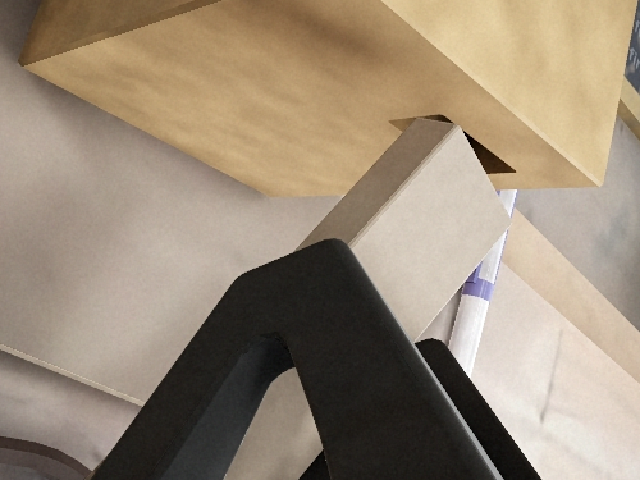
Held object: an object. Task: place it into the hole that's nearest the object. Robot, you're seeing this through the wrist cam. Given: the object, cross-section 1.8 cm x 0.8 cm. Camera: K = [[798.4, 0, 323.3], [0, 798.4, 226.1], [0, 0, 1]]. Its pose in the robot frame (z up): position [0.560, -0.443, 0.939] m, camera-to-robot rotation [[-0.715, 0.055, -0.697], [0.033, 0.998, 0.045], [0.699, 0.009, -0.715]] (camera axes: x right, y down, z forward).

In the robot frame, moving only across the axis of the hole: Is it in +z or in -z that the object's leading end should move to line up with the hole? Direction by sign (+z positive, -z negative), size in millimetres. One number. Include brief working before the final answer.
Move right ≈ -2.4 mm, along [-0.57, 0.25, 0.78]
Move away from the camera ≈ 12.5 mm, along [-0.71, 0.31, -0.63]
z: -2.4 × 0.78 + 12.5 × -0.63 = -9.7 mm
Answer: -9.7

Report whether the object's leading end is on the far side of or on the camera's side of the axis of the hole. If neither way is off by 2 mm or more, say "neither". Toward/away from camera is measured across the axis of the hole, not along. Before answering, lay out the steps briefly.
Leading end at [466, 170], hole at [453, 147]
Gap along the axis ≈ 7.7 mm
Pushed straight in, it lands at [478, 116]
Its miss has a component of 34.8 px towards the camera
Scale that way ≈ 2.78 px/mm
Offset = 34.8 / 2.78 = 12.5 mm
Answer: Camera's side

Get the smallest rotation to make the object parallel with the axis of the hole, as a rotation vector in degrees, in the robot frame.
[14, -6, 21]

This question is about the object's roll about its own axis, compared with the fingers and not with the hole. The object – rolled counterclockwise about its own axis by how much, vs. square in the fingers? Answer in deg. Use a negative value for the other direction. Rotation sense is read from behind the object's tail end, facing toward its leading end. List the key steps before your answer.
Across its leading end, its midline runs from [437, 119] to [493, 216]
Square in the fingers, that would run from [438, 119] to [492, 216]
So it's rolled about 1° counterclockwise
Answer: 1

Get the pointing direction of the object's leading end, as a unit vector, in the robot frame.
[-0.69, -0.68, 0.25]

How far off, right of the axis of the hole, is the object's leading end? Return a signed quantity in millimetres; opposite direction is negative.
2.4

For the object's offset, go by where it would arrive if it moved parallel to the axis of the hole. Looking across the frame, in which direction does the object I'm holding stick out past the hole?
To the right.

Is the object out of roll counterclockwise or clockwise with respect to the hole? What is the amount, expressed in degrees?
0°

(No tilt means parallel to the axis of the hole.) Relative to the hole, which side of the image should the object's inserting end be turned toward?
Left

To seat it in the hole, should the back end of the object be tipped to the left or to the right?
right

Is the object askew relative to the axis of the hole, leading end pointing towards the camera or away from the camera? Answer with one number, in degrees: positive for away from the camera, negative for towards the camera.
8
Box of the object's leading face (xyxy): [416, 115, 515, 222]
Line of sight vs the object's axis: 65°
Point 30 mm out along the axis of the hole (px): [406, 343]
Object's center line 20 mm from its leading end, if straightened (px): [432, 317]
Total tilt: 26°
